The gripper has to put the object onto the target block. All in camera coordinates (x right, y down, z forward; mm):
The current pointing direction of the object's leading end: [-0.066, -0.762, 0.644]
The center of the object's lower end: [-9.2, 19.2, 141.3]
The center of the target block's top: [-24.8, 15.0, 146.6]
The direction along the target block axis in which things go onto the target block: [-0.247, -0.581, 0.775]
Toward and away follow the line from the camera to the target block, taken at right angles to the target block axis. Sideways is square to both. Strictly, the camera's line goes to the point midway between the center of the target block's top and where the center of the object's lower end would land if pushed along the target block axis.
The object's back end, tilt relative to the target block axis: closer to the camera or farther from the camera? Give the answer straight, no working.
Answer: Farther

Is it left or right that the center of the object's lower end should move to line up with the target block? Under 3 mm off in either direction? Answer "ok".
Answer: Left

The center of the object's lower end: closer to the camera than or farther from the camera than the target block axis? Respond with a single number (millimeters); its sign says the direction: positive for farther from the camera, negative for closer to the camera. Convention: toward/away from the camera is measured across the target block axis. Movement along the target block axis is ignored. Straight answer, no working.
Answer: 1.4

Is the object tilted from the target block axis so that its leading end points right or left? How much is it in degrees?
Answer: Right, 11 deg
